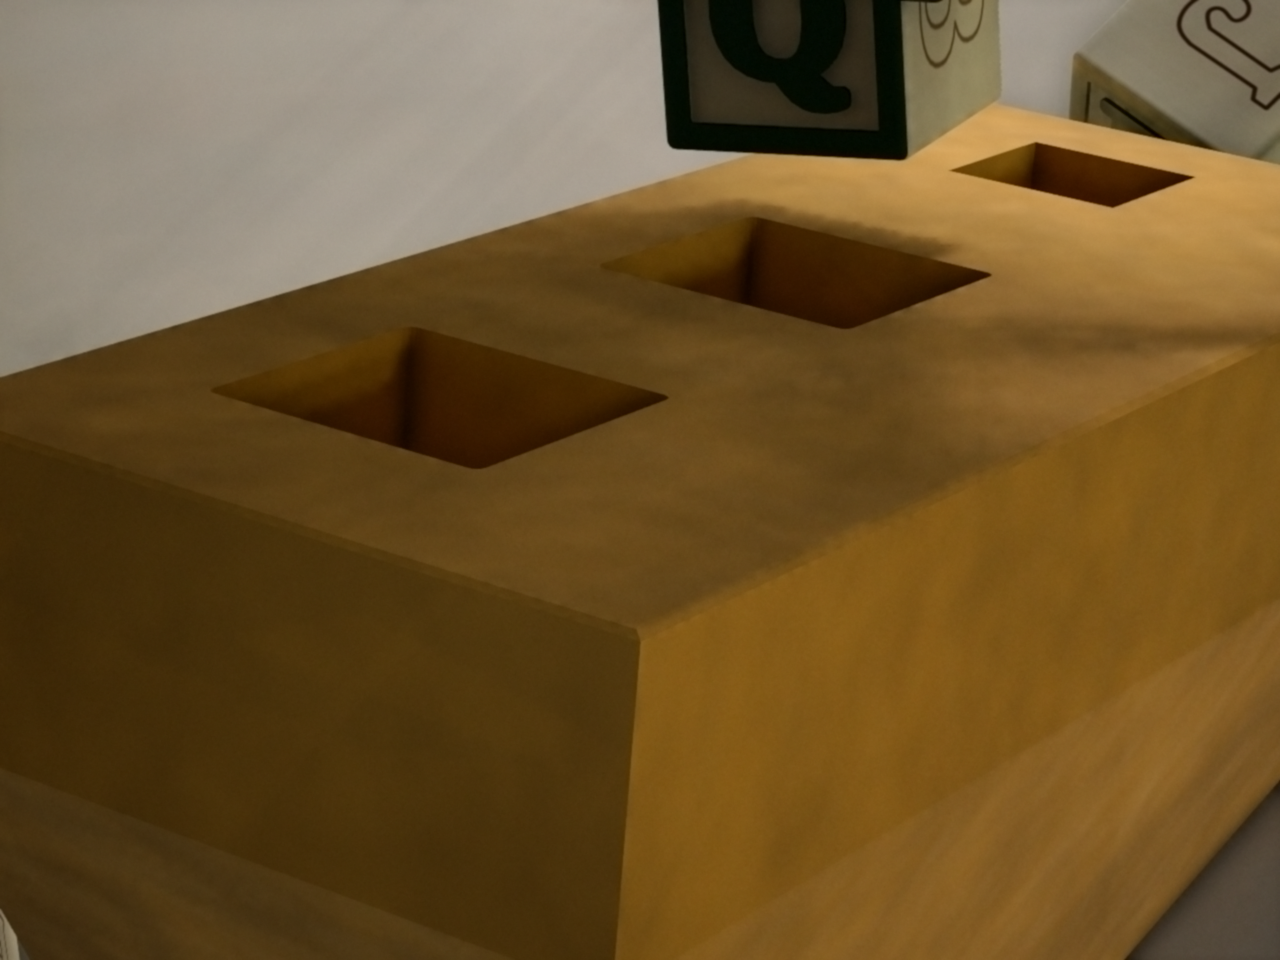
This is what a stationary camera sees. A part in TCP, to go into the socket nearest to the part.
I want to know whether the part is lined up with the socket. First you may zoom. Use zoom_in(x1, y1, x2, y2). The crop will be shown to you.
zoom_in(300, 0, 1050, 750)
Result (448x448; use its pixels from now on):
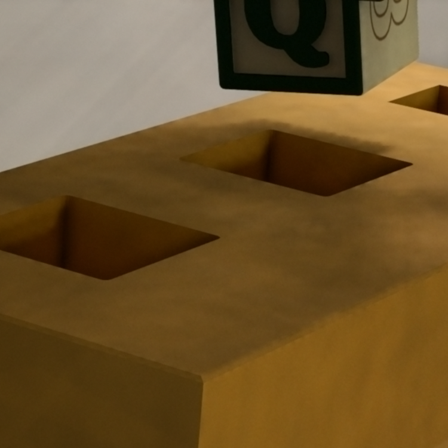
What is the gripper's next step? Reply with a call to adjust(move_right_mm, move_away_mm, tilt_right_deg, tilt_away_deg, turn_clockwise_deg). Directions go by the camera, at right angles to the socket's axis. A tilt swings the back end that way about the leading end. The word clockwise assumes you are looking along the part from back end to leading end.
adjust(-3.0, -15.3, 8, 1, 8)
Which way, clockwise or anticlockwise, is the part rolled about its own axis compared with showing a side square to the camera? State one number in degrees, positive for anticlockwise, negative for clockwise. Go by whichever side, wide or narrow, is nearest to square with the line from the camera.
-24
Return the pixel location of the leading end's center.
[320, 74]
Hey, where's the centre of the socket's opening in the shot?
[296, 161]
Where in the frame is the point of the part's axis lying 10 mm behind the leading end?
[318, 24]
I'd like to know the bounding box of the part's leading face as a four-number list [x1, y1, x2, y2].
[217, 53, 421, 97]
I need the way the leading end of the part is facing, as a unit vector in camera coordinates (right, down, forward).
[0.07, 0.94, 0.32]
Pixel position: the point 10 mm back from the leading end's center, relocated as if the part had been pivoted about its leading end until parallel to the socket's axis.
[325, 24]
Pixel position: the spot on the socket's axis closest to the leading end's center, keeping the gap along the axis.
[303, 91]
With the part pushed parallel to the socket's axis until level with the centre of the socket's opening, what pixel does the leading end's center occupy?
[314, 142]
